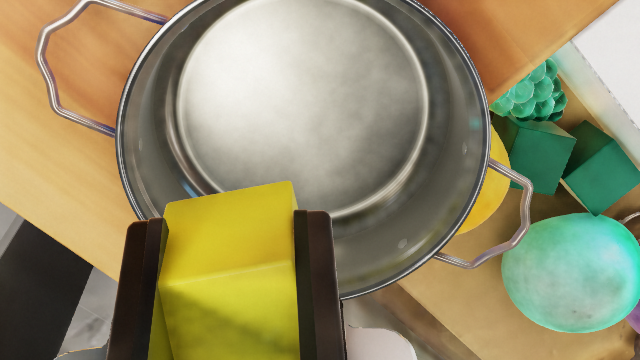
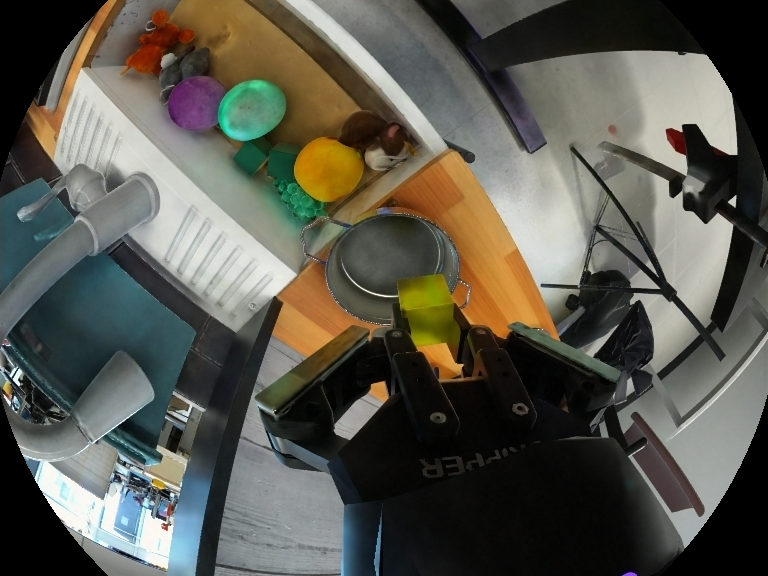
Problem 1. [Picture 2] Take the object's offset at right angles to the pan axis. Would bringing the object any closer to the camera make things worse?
Yes

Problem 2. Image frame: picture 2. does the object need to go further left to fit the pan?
yes

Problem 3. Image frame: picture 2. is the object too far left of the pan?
no

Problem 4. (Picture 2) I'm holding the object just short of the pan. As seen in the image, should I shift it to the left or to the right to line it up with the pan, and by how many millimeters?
To the left, 15.9 mm

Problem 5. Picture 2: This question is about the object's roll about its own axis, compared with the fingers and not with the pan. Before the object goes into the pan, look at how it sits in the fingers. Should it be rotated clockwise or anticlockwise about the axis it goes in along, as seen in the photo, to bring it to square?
It should be rotated clockwise.

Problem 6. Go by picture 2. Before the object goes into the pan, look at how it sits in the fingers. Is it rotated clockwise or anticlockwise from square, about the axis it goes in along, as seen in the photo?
It's rotated anticlockwise from square.
